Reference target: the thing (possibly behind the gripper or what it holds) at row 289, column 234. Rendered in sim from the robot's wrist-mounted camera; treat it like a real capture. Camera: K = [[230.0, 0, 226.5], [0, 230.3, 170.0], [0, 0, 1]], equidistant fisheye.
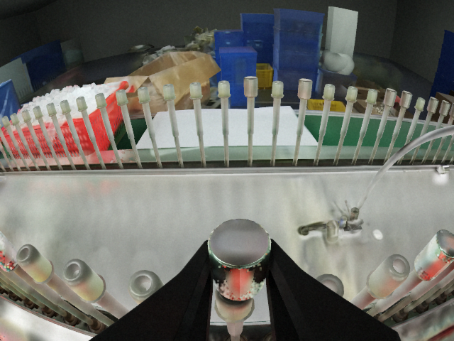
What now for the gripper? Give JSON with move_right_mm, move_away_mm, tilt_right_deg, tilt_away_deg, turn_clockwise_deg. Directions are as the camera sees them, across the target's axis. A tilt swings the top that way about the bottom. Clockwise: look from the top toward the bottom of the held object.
{"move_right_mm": -2.5, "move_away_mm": -4.7, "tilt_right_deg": 1, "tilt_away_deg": -4, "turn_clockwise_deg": 0}
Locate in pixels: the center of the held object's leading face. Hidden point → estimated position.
(239, 277)
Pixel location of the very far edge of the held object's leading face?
(239, 257)
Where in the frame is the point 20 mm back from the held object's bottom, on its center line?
(239, 257)
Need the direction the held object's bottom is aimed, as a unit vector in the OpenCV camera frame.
[0.04, 0.81, 0.58]
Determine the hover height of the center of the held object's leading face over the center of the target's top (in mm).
5.2
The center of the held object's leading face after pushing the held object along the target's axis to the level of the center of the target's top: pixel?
(239, 281)
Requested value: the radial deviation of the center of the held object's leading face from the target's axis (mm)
5.3
